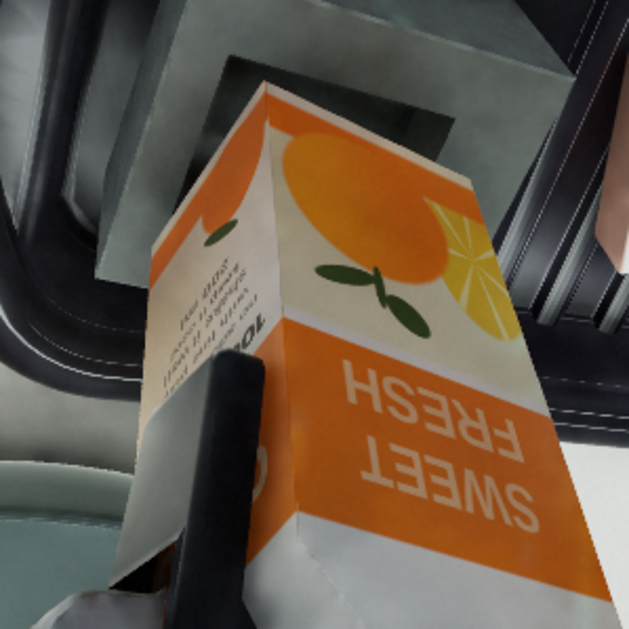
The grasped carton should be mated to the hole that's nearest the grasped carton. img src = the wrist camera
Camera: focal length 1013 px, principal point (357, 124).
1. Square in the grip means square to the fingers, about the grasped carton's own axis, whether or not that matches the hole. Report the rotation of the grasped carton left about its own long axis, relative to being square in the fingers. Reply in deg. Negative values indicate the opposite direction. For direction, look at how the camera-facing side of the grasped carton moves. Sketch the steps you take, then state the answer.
Across its leading end, its midline runs from (204, 167) to (407, 254)
Square in the fingers, that would run from (203, 169) to (408, 253)
So it's rolled about 1° right
Answer: -1
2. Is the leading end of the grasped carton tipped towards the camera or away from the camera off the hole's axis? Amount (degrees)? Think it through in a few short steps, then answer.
Leading end at (310, 213)
50 mm back along its center line: (343, 467)
If it were straight, that would be at (362, 442)
The difference has a component of 21.7 px away from the camera
At about 5.72 px/mm, that's 21.7 / 5.72 = 3.8 mm
Its tail end leans asin(3.8 / 50) = 4° that way, so its leading end points towards the camera
Answer: towards, 4°
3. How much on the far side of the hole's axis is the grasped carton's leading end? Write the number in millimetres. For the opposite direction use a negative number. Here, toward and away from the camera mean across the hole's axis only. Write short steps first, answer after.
Leading end at (310, 213), hole at (307, 183)
Gap along the axis ≈ 8.3 mm
Pushed straight in, it lands at (304, 186)
Its miss has a component of 2.4 px away from the camera
Scale that way ≈ 4.9 px/mm
Offset = 2.4 / 4.9 = 0.5 mm
Answer: 0.5
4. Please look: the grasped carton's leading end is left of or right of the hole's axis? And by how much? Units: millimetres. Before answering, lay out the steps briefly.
Leading end at (310, 213), hole at (307, 183)
Gap along the axis ≈ 8.3 mm
Pushed straight in, it lands at (304, 186)
Its miss has a component of 3.1 px left
Scale that way ≈ 5.85 px/mm
Offset = 3.1 / 5.85 = 0.5 mm
Answer: left, 0.5 mm
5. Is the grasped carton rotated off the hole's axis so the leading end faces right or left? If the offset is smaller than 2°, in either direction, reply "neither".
right
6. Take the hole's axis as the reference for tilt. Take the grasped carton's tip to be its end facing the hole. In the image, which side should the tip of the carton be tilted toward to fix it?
Left
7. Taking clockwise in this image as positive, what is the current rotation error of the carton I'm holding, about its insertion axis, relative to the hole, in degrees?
+11°
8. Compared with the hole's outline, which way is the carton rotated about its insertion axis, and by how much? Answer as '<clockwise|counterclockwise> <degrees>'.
clockwise 11
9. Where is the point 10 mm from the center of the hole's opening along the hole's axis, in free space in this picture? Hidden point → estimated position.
(314, 215)
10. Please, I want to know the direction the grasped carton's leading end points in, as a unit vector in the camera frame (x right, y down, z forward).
[-0.12, -0.56, 0.82]
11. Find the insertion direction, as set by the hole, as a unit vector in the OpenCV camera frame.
[-0.16, -0.48, 0.86]
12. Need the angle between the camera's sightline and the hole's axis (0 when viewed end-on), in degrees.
33°
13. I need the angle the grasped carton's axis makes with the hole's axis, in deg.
6°
